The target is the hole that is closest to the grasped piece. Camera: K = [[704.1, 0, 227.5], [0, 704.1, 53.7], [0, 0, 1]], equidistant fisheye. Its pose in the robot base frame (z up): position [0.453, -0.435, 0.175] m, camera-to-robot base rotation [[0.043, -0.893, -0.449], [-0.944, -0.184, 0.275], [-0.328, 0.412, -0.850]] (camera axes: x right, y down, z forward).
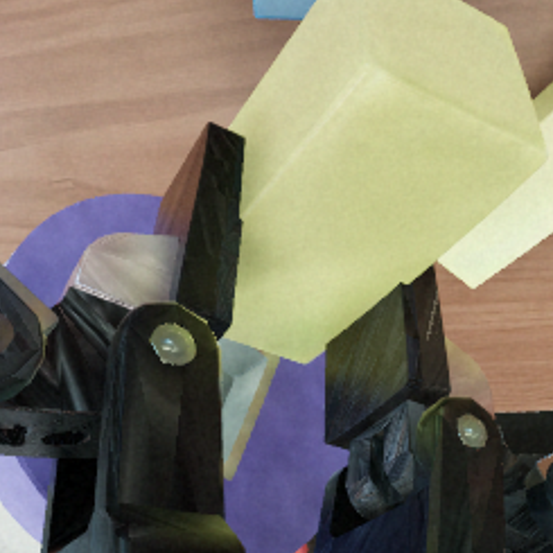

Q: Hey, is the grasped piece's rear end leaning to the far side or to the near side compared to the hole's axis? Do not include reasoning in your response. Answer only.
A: near side
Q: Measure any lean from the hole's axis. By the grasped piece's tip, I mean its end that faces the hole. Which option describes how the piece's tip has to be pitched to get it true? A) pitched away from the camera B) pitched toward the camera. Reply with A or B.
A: B
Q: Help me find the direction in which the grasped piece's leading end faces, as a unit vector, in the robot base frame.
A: [-0.89, 0.44, -0.07]
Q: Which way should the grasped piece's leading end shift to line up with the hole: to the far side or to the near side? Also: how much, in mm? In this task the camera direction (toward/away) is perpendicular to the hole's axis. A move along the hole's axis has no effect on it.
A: far side, 0.2 mm
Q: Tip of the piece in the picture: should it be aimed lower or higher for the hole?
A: higher
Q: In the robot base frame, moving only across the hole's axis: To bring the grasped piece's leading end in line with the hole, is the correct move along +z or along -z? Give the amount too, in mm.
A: +z, 3.5 mm
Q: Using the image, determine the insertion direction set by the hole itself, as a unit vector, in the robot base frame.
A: [-0.83, 0.55, 0.00]
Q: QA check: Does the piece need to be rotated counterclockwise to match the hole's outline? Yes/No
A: No
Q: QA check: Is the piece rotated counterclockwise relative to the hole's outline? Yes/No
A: Yes
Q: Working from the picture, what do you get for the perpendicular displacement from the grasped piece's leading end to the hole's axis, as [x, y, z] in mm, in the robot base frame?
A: [-5.1, -7.6, 3.5]
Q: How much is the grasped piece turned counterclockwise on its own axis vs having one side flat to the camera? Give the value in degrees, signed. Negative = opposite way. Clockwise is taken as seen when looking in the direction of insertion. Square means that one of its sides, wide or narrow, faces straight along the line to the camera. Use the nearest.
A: 28.9
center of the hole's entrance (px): [194, 370]
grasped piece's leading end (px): [243, 275]
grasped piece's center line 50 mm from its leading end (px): [407, 93]
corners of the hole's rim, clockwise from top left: [167, 282], [269, 358], [225, 464], [107, 382]
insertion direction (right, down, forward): [-0.56, 0.64, 0.53]
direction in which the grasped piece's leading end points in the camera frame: [-0.44, 0.69, 0.58]
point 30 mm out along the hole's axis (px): [284, 312]
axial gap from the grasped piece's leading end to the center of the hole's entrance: 27.6 mm
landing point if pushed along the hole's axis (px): [166, 333]
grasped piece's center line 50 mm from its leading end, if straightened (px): [443, 108]
